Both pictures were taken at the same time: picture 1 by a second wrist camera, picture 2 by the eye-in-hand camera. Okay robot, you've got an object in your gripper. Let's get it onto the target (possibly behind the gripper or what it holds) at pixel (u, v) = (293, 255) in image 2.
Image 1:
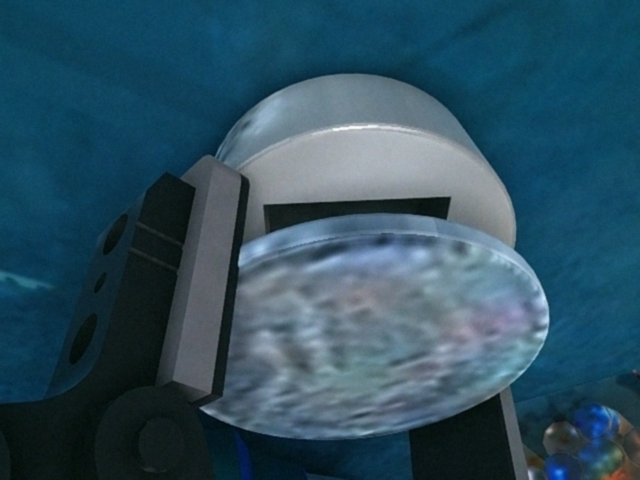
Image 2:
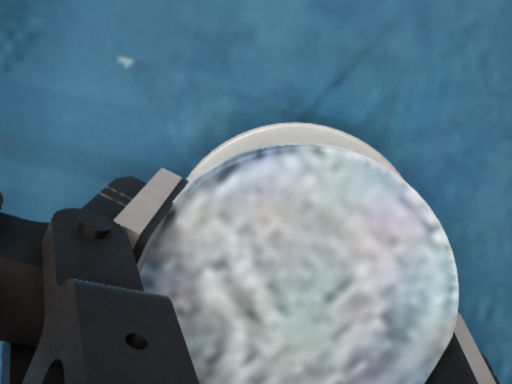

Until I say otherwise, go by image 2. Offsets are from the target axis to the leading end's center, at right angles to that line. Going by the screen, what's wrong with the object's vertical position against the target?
It's low
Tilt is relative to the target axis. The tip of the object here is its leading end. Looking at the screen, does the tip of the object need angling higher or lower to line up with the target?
Lower
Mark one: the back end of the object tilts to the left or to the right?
right
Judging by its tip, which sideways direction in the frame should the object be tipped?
Right
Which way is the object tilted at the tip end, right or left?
Left
